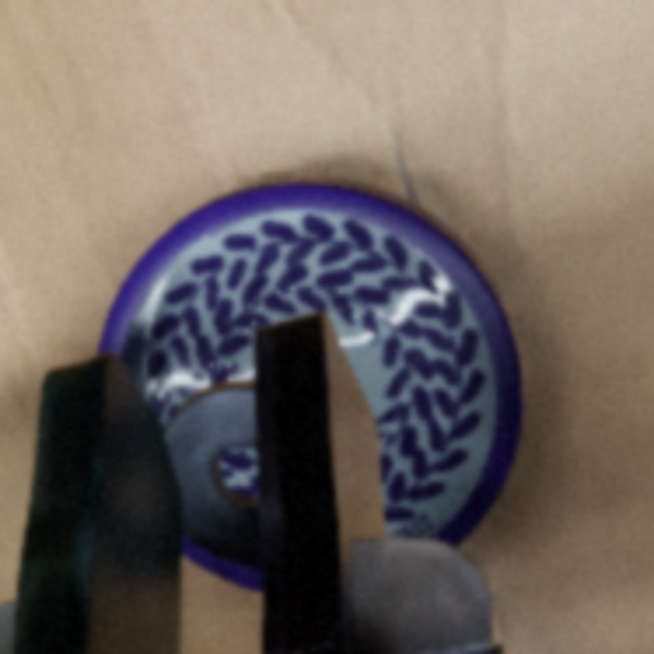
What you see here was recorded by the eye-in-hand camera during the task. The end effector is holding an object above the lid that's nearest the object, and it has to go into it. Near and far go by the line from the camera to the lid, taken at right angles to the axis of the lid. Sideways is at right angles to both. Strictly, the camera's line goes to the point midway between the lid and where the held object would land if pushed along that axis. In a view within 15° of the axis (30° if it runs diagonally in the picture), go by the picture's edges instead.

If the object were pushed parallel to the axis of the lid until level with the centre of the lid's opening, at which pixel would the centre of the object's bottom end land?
[319, 344]
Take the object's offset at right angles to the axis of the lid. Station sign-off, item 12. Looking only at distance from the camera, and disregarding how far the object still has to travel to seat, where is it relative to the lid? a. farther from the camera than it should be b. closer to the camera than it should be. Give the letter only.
b
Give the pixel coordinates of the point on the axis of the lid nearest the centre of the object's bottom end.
[229, 542]
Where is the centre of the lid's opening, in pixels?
[302, 401]
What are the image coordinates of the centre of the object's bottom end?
[250, 468]
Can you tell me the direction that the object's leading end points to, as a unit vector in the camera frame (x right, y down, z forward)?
[0.20, -0.33, 0.92]
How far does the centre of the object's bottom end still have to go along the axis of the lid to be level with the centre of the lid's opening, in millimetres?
61.3 mm
